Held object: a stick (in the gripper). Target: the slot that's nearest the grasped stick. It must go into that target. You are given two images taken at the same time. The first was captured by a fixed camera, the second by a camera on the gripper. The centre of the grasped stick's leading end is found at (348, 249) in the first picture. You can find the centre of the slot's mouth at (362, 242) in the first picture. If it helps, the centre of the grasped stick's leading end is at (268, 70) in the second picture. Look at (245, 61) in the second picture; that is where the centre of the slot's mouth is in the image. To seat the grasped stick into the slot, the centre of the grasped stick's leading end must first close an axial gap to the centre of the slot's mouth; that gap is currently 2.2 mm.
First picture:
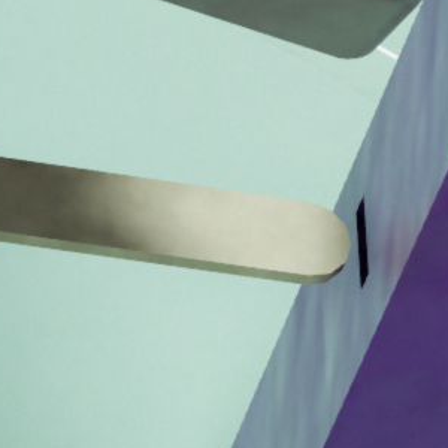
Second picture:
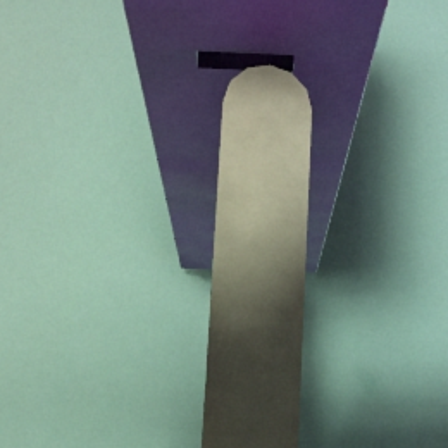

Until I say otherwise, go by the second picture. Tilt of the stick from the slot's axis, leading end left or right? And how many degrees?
1° right
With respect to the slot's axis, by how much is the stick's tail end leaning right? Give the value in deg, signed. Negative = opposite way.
-1
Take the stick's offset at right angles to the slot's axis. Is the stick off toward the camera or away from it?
toward
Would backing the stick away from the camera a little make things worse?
No
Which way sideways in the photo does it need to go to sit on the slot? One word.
left
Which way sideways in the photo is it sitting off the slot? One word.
right
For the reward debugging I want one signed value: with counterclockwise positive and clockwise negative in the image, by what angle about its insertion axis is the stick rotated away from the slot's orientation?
-5°
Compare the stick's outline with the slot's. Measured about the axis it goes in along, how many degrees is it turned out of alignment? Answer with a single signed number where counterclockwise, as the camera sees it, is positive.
-5 degrees
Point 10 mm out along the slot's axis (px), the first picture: (274, 232)
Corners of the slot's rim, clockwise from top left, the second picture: (195, 50), (294, 55), (292, 72), (197, 68)
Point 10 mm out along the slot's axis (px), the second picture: (242, 144)
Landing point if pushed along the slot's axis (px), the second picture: (269, 52)
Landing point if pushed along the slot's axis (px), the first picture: (368, 251)
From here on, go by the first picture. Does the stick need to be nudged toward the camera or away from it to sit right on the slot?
Away from it
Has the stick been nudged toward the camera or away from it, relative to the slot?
Toward it
